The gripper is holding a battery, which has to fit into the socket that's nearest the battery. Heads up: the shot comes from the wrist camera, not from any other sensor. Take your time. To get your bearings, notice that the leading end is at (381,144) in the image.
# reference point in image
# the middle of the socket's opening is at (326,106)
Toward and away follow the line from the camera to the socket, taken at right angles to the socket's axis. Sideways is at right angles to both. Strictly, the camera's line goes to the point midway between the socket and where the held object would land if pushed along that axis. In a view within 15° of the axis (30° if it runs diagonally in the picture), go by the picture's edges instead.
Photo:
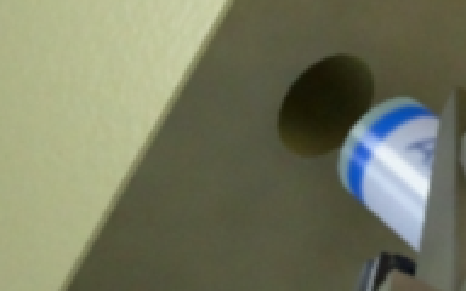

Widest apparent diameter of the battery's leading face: 112 px
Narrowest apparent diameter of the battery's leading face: 71 px
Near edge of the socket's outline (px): (295,80)
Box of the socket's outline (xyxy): [277, 54, 374, 157]
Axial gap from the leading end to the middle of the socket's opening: 8.4 mm
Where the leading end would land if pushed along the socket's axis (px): (343,112)
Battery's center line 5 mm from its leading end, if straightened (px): (406,164)
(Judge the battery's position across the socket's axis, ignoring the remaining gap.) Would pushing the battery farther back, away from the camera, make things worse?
Yes
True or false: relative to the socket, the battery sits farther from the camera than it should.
True
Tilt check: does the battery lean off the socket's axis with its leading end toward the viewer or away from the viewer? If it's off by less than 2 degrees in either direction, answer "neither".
neither
